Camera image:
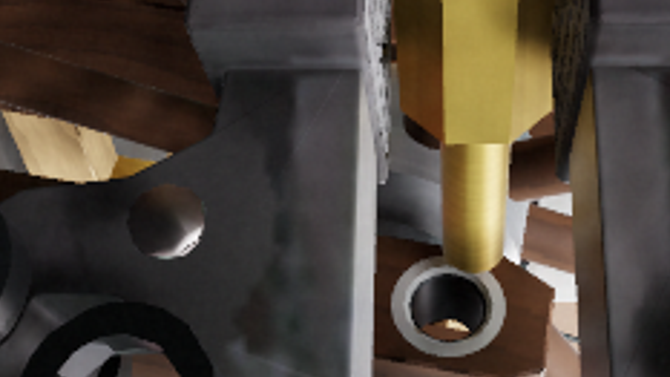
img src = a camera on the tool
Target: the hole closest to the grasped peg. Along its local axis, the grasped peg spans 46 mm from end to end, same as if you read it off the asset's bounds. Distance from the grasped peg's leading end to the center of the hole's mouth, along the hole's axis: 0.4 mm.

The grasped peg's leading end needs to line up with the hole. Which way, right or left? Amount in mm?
left, 1.8 mm
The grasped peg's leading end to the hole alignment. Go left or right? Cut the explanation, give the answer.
left
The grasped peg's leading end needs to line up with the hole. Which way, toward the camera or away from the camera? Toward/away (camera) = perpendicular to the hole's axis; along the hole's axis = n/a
toward
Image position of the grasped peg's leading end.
(473, 252)
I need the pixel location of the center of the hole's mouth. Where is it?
(448, 305)
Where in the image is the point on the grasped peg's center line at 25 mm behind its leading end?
(477, 36)
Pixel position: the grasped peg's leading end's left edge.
(442, 251)
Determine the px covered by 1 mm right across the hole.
12.7
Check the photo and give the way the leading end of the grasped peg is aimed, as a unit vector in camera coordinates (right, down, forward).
[0.03, 0.62, 0.78]
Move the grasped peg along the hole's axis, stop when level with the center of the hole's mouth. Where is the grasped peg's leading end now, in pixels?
(473, 255)
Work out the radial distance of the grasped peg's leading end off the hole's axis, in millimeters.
5.0 mm
